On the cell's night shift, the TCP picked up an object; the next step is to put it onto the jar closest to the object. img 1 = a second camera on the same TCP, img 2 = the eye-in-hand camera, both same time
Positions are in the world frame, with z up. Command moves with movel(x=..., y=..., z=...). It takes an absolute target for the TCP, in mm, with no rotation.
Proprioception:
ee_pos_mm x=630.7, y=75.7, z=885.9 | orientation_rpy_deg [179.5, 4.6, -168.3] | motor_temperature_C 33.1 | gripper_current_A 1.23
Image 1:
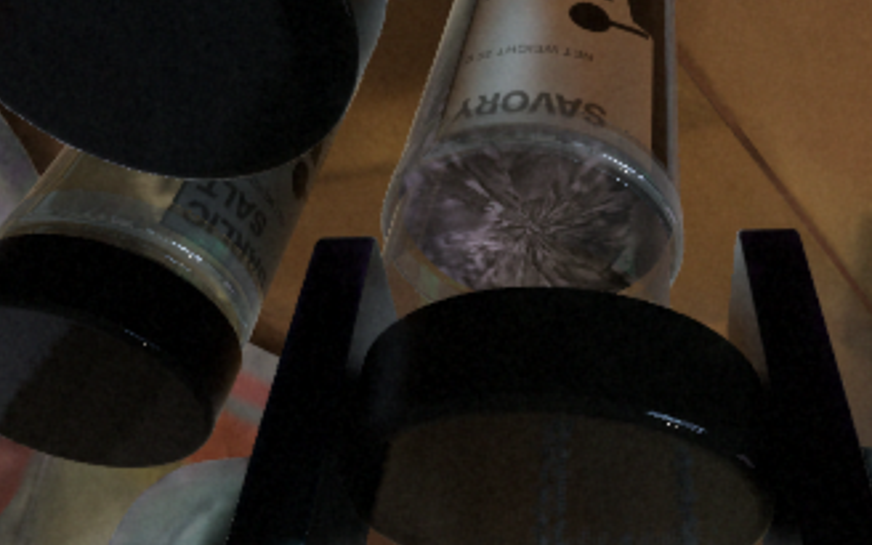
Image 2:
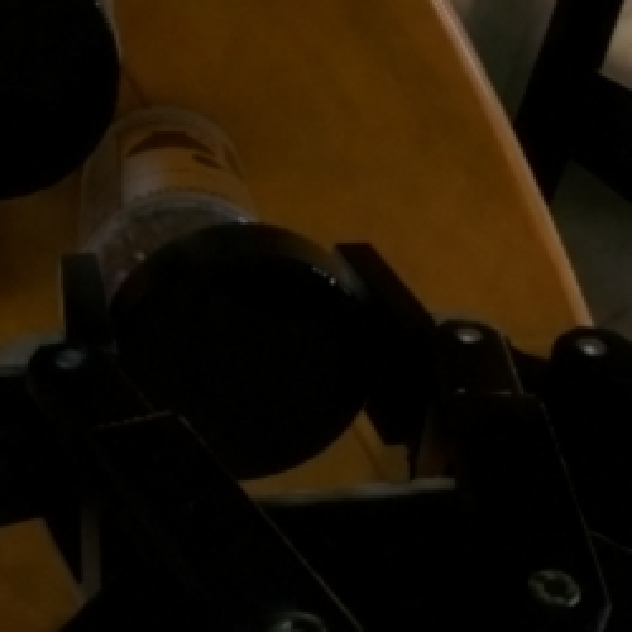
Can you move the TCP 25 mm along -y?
movel(x=630.7, y=50.7, z=885.9)
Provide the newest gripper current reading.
1.23 A
